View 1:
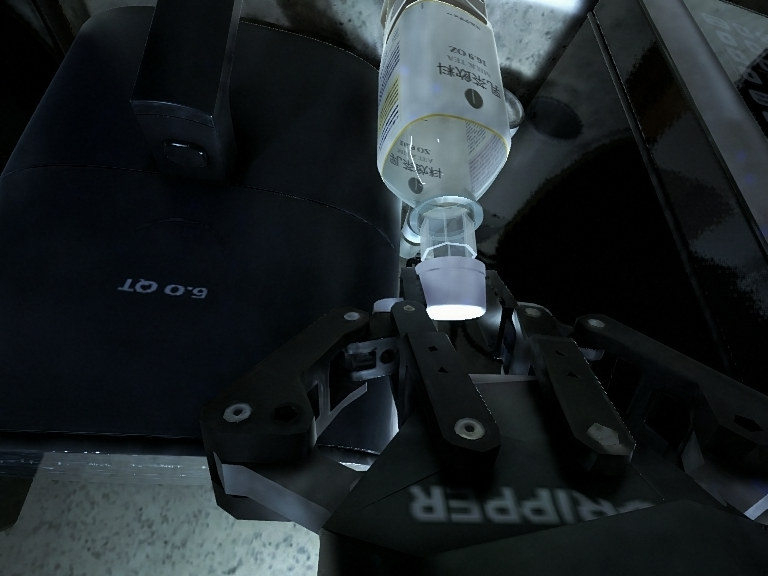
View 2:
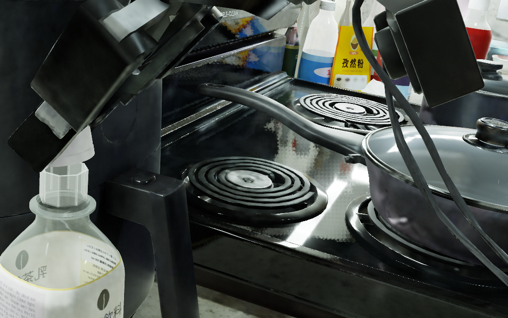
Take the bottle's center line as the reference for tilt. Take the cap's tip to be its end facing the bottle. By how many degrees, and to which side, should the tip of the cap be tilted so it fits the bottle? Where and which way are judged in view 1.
2° to the left
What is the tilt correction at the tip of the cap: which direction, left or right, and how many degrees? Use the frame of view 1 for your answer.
Left, 2°
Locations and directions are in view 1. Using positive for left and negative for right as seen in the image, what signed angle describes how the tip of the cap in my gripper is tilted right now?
-2°
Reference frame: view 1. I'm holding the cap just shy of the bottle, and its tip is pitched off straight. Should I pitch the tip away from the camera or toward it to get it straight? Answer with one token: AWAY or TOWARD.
AWAY
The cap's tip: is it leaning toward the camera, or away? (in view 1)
toward
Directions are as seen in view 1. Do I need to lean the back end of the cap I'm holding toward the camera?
Yes.
